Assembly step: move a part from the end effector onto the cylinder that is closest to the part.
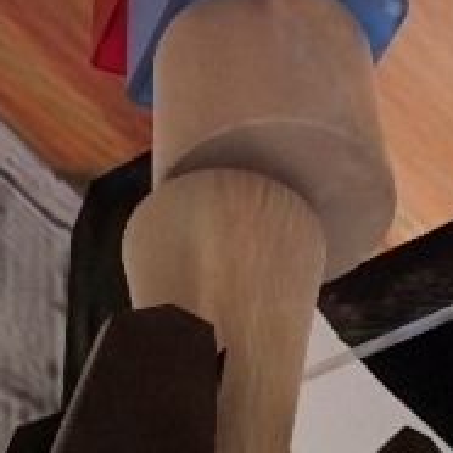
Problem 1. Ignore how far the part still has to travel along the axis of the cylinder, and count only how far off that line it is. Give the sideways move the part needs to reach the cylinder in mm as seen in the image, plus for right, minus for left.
+6 mm

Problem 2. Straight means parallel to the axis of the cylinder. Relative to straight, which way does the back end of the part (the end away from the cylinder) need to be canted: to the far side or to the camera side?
Far side

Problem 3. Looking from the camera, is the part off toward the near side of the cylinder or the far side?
Far side
